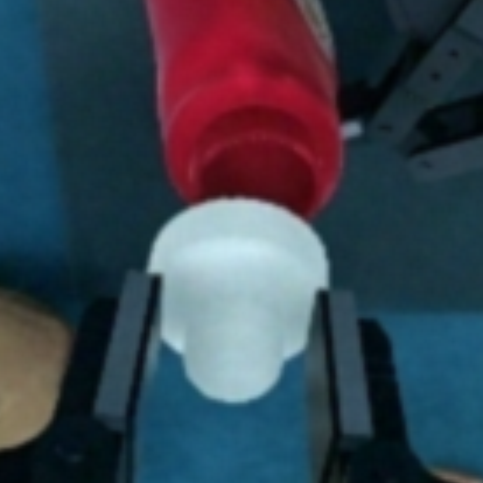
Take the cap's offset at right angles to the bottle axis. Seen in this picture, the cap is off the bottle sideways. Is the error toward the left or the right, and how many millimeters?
Toward the left, 5.2 mm
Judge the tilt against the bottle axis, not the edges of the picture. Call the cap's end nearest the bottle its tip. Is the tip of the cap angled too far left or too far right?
Too far right
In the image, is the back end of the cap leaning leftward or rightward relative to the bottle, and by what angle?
Leftward, 4°
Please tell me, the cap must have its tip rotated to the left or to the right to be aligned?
To the left.
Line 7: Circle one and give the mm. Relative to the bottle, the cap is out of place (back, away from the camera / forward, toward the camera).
Back, away from the camera, 12.1 mm
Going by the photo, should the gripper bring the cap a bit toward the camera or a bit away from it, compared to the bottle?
A bit toward the camera, 12.1 mm.
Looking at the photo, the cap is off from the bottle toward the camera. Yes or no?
No
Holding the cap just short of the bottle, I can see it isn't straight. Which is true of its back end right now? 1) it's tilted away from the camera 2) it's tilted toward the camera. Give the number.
1
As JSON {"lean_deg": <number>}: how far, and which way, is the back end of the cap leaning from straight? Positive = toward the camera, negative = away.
{"lean_deg": -3}
